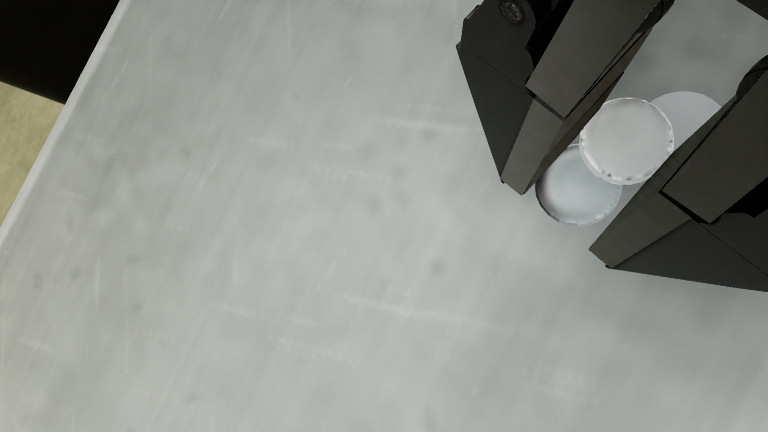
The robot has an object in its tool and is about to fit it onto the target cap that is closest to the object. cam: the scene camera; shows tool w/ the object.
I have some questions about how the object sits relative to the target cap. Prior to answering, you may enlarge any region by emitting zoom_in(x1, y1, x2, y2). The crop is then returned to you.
zoom_in(408, 0, 768, 360)
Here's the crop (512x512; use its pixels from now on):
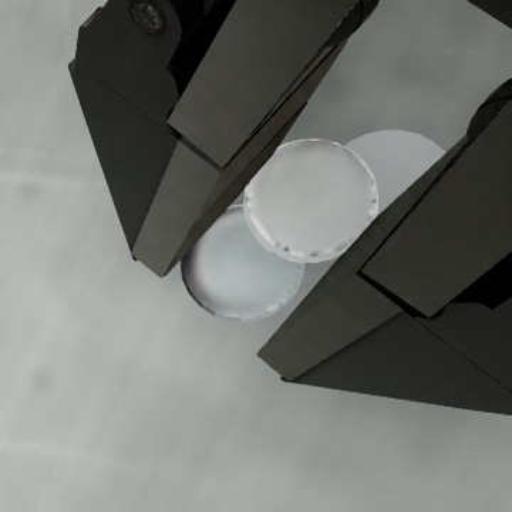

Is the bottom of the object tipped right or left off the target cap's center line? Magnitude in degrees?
Left, 4°

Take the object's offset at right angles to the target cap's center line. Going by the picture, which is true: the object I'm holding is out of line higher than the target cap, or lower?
higher

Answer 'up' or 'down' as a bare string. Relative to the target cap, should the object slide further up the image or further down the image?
down
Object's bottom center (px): x=308, y=202
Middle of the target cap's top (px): x=241, y=261
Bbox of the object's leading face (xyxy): [243, 143, 375, 263]
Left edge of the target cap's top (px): x=179, y=264
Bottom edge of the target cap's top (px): x=243, y=321
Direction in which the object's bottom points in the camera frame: [0.24, 0.14, 0.96]
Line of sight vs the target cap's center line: 10°
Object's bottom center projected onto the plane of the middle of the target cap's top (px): x=306, y=207
